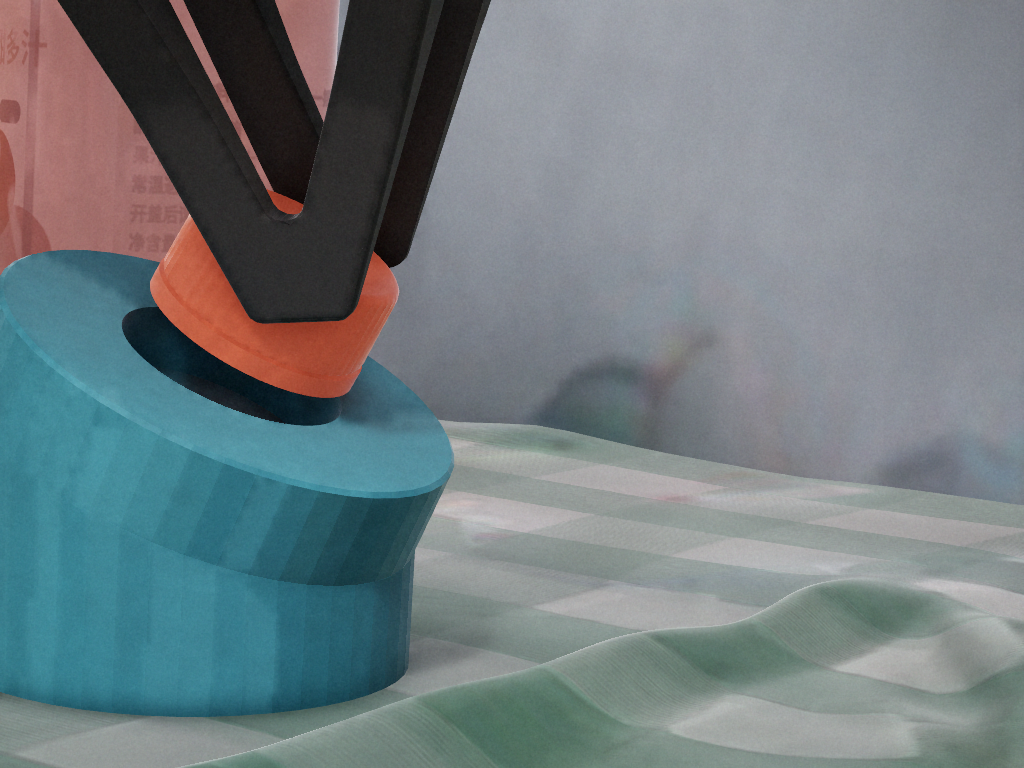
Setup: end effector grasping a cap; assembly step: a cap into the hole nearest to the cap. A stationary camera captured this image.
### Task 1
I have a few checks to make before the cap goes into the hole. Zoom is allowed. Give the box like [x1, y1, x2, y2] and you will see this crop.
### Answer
[0, 180, 400, 580]
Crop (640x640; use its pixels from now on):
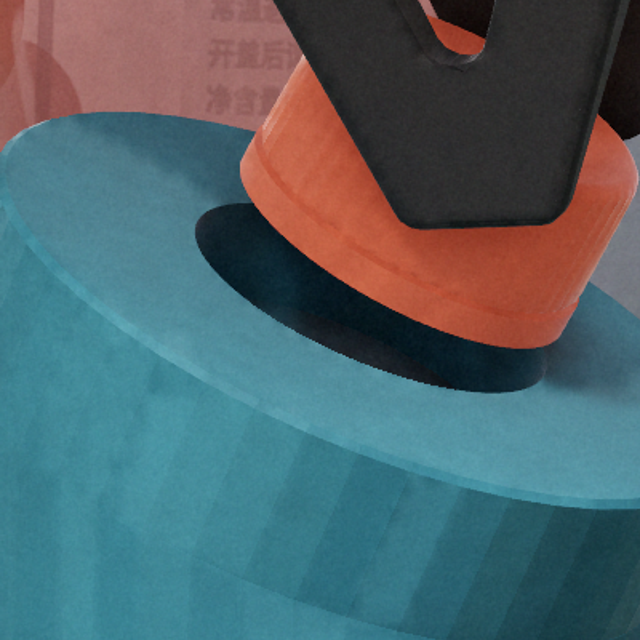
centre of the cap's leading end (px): (404, 243)
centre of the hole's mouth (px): (373, 295)
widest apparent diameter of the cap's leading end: 363 px
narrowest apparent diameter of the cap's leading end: 121 px
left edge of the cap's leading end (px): (242, 157)
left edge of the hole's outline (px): (198, 219)
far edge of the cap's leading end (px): (427, 190)
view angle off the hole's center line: 70.4°
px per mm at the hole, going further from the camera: 3.7
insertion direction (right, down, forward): [-0.41, 0.86, 0.30]
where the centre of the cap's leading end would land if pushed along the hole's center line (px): (388, 278)
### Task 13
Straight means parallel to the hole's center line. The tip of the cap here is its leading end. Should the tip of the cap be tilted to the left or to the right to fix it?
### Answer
The tip should be tilted to the right.
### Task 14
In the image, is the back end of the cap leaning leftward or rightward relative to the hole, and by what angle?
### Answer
Rightward, 5.1°
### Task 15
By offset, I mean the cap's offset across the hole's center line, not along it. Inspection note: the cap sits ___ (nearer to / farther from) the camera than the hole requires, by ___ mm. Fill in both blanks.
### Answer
Farther from, 6 mm
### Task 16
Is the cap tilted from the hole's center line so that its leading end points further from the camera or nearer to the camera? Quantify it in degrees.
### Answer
1.1° further
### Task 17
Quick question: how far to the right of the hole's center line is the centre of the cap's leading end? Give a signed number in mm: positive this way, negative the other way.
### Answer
1
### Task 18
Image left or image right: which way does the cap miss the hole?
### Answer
Image right
